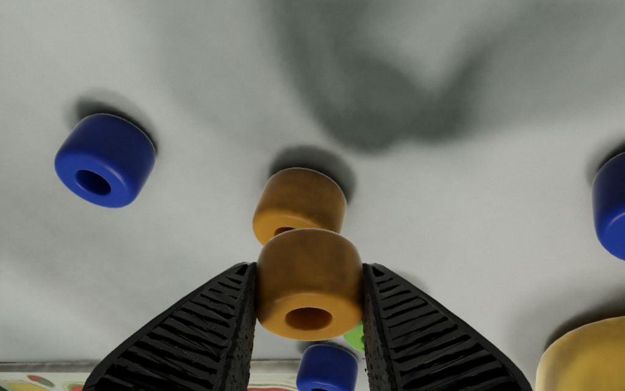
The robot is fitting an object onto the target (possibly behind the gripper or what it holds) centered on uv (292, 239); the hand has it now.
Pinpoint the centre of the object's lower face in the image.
[309, 254]
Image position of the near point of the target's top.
[299, 215]
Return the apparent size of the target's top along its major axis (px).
84 px
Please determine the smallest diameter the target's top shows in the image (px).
47 px
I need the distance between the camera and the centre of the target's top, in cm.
17.9 cm
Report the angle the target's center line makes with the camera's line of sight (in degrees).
56°
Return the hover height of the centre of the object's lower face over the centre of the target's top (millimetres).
15.4 mm
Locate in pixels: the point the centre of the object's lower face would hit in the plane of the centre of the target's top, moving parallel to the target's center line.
[322, 211]
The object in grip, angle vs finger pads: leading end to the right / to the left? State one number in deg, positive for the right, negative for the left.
0
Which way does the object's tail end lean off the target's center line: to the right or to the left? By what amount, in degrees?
right, 13°
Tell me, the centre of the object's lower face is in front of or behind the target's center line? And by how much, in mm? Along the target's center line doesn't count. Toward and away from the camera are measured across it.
in front, 18.5 mm
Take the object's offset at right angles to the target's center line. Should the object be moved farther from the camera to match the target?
Yes
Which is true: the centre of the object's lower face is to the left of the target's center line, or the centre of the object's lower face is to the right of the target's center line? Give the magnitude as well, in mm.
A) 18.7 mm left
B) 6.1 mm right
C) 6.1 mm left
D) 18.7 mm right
B
